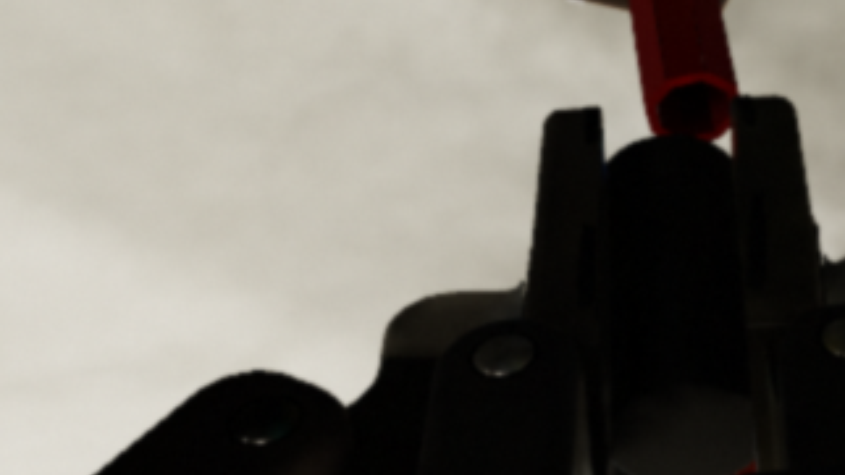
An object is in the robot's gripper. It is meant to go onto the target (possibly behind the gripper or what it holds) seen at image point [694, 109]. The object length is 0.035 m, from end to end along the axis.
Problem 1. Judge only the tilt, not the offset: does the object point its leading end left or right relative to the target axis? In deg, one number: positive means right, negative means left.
3
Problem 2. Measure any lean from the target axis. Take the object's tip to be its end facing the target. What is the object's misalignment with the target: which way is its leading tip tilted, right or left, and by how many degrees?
Right, 3 degrees
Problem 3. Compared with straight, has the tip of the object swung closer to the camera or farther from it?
farther
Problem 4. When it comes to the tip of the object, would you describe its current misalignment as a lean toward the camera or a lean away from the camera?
Away
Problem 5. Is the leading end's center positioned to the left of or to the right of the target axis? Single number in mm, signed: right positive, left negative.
-4.5
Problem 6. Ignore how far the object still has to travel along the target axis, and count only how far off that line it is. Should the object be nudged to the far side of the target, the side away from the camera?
Yes
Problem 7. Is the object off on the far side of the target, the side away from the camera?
No
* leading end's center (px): (668, 185)
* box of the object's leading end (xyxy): [595, 132, 741, 235]
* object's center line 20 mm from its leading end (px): (678, 320)
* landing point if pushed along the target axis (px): (654, 95)
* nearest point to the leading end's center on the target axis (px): (710, 199)
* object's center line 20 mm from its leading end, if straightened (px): (689, 321)
